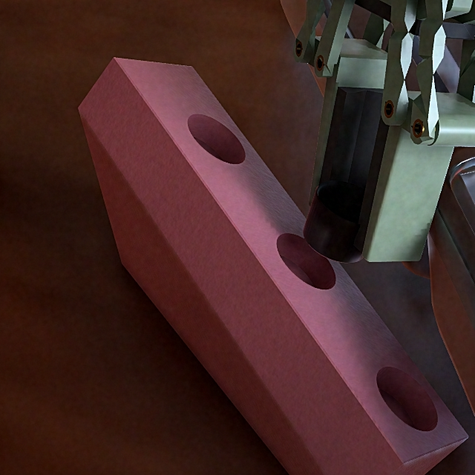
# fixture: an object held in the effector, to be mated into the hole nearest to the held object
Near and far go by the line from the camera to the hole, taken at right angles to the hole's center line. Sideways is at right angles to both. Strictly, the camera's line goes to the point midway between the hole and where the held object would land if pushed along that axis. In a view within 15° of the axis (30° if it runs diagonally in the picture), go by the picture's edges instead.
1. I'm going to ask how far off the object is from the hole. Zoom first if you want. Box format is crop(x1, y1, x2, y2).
crop(240, 150, 420, 330)
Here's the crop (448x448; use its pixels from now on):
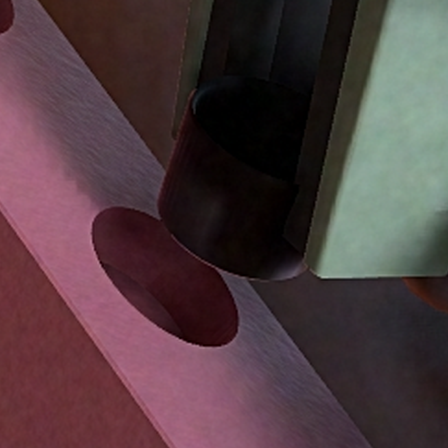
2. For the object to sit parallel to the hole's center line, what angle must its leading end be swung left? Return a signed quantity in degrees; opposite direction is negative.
16
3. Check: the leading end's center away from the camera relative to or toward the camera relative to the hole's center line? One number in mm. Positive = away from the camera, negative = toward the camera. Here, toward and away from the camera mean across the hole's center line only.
4.4
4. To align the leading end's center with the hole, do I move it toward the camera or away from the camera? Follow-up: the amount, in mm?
toward, 4.4 mm
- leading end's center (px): (232,233)
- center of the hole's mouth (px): (165,276)
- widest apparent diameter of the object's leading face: 166 px
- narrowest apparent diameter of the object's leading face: 83 px
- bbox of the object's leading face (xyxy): [154, 182, 309, 285]
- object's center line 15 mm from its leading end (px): (268,154)
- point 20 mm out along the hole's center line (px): (246,189)
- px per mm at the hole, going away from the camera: 3.1
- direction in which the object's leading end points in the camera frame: [-0.32, 0.79, 0.53]
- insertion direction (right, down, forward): [-0.57, 0.66, 0.49]
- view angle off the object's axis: 60 deg
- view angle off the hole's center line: 62 deg
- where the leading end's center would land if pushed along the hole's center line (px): (188,279)
